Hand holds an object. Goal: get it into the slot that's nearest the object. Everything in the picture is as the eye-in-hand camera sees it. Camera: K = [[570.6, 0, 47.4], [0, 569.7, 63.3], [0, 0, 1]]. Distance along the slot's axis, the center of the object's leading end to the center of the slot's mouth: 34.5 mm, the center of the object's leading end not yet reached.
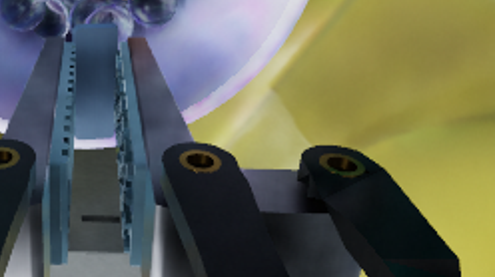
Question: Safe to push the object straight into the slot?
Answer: No. Roll the object 6° clockwise, as seen from its tail end. Shift the object 3.2 mm right and 7.1 mm to the far side. Then push it straight in.
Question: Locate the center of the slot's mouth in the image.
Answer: (100, 219)
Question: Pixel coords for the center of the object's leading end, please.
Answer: (93, 138)
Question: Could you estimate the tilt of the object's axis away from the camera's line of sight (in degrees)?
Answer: 58°
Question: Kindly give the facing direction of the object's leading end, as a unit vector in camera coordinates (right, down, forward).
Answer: [0.02, 0.91, 0.42]
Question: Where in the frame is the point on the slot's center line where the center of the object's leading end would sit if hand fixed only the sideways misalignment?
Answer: (105, 126)
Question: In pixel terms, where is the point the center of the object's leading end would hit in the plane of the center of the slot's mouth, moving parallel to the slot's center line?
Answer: (90, 233)
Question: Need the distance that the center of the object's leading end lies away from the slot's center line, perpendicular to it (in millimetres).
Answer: 7.7 mm
